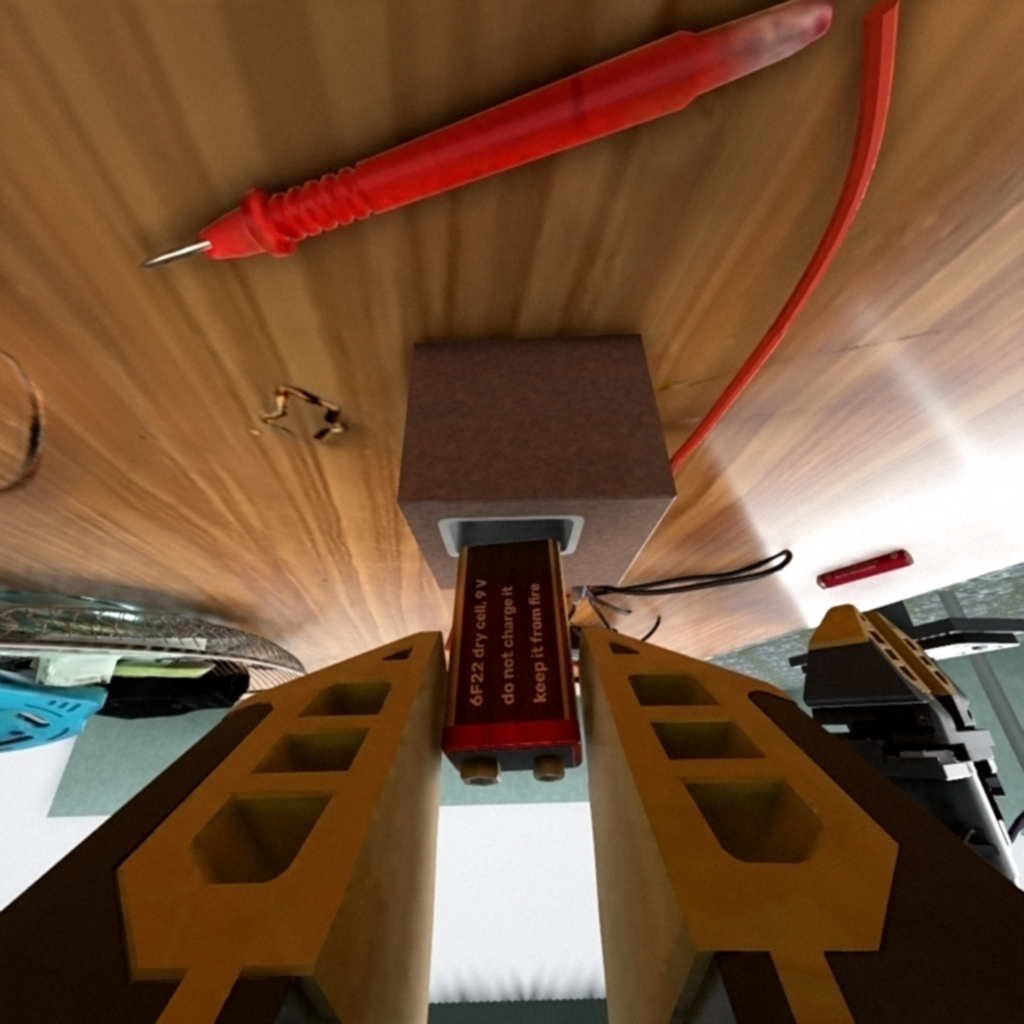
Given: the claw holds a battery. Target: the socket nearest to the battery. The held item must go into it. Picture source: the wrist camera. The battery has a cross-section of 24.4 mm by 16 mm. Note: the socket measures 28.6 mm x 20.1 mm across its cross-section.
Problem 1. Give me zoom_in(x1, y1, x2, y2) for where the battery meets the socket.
zoom_in(210, 340, 680, 810)
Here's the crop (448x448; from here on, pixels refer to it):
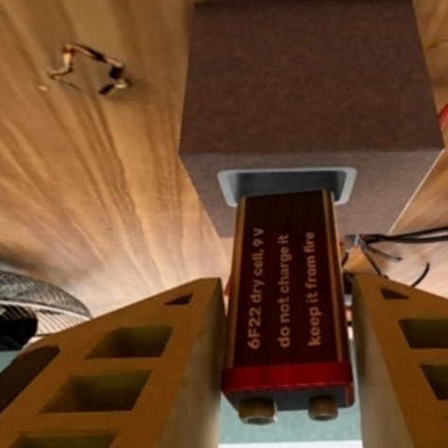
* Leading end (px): (287, 210)
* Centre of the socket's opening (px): (287, 189)
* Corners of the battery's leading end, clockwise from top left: (235, 194), (332, 185), (335, 223), (248, 231)
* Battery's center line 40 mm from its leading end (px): (289, 370)
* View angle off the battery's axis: 52°
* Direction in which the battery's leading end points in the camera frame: [-0.01, -0.72, 0.70]
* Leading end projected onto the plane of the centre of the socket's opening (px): (287, 198)

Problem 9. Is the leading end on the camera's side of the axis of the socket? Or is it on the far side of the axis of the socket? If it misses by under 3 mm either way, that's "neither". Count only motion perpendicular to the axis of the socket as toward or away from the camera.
Far side

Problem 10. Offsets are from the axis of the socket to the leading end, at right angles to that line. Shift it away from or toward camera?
Toward

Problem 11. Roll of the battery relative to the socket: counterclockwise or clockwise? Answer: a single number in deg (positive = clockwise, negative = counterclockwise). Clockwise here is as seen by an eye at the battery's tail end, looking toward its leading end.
-7

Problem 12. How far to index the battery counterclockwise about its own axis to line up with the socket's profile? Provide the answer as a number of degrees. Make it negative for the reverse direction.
-7

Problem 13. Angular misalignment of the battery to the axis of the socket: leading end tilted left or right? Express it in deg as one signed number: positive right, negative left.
1

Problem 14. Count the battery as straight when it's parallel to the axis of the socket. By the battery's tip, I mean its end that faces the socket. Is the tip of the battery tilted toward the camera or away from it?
away

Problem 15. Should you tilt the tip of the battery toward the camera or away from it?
toward

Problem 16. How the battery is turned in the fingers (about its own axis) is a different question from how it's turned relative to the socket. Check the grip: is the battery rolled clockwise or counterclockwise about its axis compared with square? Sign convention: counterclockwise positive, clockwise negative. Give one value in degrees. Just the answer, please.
7
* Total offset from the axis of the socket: 6.1 mm
